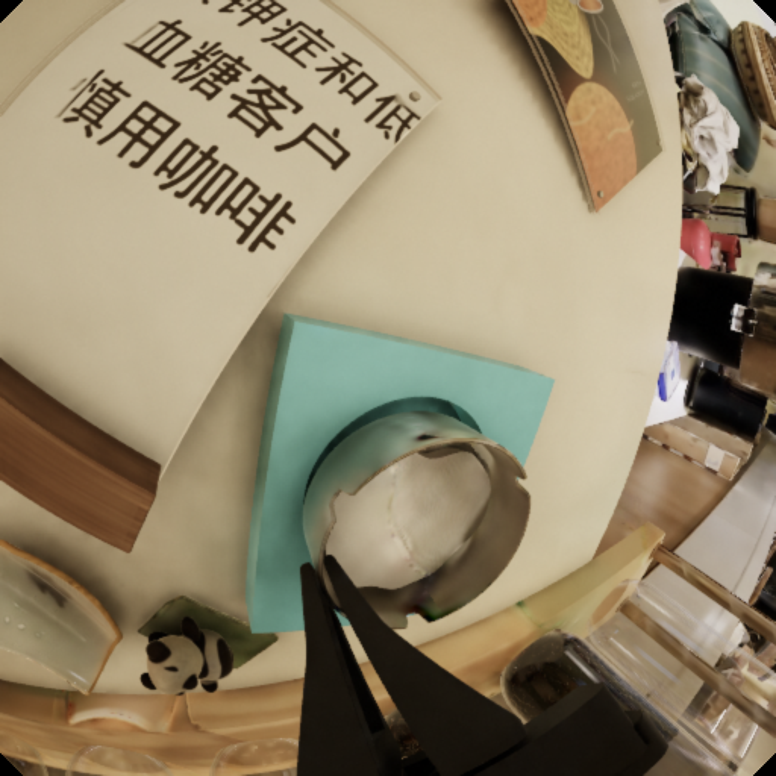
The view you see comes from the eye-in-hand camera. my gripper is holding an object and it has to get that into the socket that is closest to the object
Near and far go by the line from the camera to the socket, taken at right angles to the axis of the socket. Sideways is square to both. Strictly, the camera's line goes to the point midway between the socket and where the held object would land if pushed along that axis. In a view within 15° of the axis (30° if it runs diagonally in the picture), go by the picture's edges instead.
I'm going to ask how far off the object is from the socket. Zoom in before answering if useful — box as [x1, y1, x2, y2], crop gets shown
[180, 310, 580, 710]
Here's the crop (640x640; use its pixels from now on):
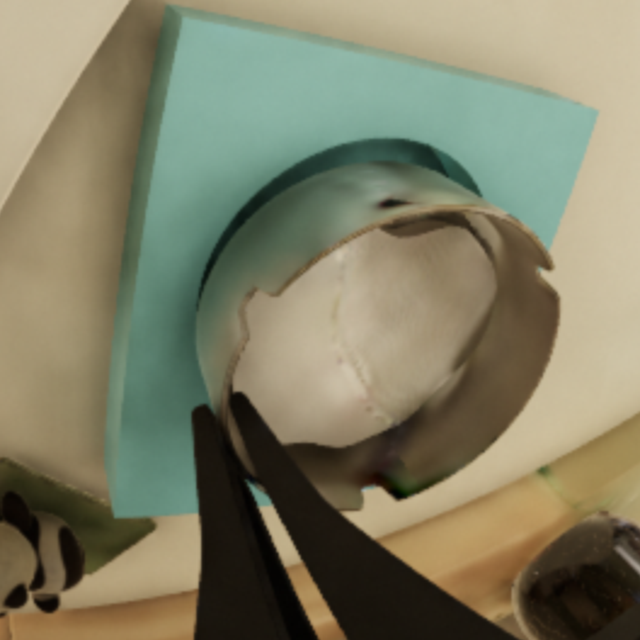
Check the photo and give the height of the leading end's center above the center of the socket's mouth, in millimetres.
5.0
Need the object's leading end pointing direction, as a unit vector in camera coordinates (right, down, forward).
[-0.36, -0.23, 0.90]
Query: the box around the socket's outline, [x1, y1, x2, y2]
[198, 138, 489, 411]
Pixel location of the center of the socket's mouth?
[358, 292]
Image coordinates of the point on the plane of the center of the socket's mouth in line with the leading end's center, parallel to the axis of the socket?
[347, 302]
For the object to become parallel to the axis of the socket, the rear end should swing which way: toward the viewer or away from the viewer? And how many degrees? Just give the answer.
5° away
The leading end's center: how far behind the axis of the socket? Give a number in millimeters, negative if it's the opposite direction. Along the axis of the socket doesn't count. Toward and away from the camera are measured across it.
0.6
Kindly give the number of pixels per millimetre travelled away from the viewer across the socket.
2.8
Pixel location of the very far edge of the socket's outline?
[419, 368]
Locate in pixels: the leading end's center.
[356, 313]
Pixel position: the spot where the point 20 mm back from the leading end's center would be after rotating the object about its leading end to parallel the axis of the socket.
[394, 361]
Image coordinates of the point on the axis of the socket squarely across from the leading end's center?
[366, 302]
